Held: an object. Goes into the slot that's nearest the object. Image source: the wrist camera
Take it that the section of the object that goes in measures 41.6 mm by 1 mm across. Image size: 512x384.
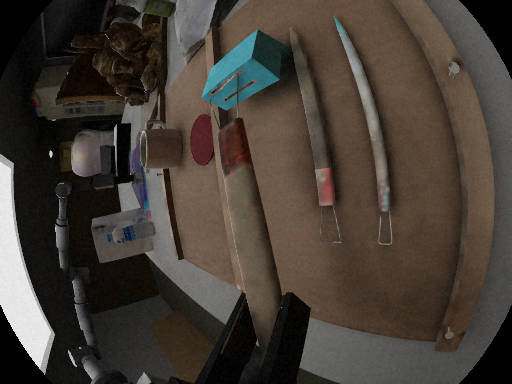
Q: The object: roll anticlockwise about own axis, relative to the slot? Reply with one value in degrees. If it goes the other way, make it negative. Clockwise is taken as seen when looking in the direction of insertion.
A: -2

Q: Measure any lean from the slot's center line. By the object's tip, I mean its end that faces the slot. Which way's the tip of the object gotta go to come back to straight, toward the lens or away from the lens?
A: Toward

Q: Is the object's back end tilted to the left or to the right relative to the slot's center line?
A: right

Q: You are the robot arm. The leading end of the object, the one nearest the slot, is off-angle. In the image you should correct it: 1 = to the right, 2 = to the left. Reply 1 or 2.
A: 1
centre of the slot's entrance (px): x=224, y=83
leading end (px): x=222, y=86
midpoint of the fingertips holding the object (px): x=274, y=302
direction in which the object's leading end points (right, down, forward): [-0.21, -0.94, 0.27]
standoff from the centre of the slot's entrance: 7.1 mm
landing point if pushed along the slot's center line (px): x=224, y=81
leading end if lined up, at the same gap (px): x=222, y=88
